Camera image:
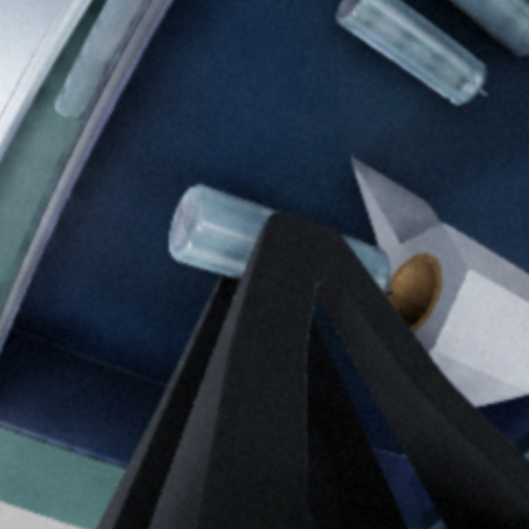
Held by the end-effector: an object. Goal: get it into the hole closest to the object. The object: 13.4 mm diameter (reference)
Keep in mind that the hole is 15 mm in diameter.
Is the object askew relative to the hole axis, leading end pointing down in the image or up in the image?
up
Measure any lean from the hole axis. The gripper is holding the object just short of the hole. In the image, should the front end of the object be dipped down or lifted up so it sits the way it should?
down
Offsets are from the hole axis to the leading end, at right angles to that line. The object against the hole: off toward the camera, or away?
away
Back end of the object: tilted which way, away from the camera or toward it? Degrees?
Toward the camera, 4°
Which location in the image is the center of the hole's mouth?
(410, 294)
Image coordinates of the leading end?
(387, 286)
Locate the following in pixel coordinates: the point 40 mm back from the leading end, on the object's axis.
(208, 228)
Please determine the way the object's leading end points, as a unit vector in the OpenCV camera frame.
[0.82, 0.30, 0.48]
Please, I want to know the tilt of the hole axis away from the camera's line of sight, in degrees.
55 degrees
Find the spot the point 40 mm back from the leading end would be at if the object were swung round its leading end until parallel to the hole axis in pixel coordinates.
(215, 199)
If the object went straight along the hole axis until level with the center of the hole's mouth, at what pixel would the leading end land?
(404, 294)
